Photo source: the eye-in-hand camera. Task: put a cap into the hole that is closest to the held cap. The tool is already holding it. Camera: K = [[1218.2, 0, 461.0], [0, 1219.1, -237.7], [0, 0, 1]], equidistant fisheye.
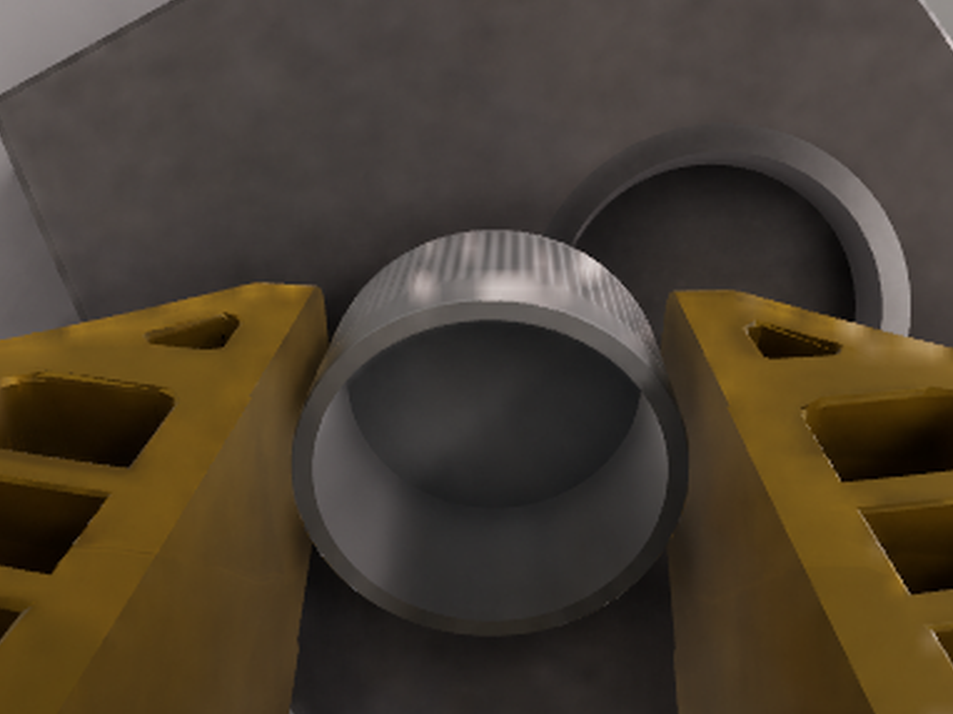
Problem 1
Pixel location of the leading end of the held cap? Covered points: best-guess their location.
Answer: (494, 376)
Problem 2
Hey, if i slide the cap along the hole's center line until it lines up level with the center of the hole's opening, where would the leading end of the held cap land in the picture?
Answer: (500, 371)
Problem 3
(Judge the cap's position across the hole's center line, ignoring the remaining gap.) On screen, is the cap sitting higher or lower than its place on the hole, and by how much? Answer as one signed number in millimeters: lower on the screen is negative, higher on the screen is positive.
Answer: -4.7 mm
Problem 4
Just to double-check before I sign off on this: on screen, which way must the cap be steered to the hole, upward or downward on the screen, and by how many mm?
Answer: Upward, 4.7 mm
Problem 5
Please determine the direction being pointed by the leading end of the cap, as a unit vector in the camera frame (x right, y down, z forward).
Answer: [0.04, 0.12, 0.99]
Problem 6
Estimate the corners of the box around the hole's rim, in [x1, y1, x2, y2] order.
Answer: [553, 152, 881, 473]
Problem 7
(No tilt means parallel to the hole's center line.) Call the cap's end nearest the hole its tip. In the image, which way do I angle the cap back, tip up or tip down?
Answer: Tip down
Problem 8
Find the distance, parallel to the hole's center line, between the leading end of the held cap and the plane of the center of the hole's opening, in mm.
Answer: Hard to tell when looking along the axis: about 0 to 11 mm. A side view would help.
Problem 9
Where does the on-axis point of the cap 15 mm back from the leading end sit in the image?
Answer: (491, 451)
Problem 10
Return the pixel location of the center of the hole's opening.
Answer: (719, 313)
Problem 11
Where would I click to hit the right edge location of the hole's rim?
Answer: (882, 300)
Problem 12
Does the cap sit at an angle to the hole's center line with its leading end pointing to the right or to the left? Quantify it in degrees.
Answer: Left, 3°
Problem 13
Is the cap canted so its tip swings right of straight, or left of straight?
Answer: Left
